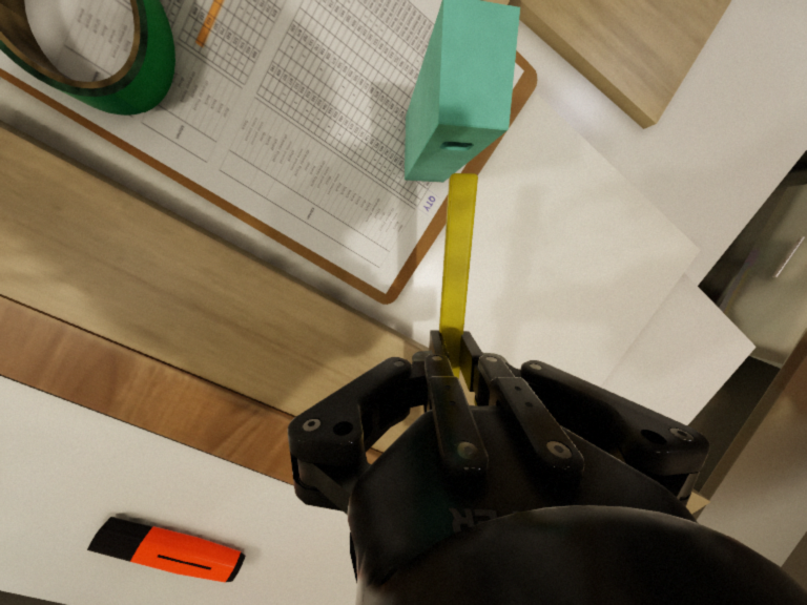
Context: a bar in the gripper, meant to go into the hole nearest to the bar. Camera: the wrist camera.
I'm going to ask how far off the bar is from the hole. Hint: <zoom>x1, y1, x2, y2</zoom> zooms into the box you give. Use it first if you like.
<zoom>380, 110, 550, 280</zoom>
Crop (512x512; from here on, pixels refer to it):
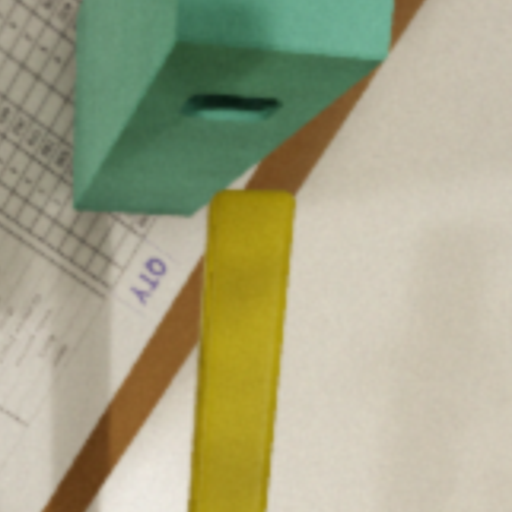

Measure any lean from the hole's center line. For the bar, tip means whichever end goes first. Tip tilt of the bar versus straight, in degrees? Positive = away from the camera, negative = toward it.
-3°

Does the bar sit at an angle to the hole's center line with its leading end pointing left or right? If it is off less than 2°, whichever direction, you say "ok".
ok

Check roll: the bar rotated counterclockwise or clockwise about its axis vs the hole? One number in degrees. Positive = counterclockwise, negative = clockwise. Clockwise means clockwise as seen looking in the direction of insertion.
10

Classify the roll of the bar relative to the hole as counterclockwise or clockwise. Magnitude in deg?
counterclockwise, 10°
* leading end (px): [251, 192]
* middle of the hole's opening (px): [230, 108]
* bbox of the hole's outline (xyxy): [175, 92, 288, 122]
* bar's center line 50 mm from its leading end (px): [229, 469]
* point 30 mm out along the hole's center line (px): [219, 288]
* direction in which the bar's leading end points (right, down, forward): [0.02, -0.96, -0.27]
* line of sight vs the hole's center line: 71°
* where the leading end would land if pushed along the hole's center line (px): [257, 110]
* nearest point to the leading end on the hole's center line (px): [225, 190]
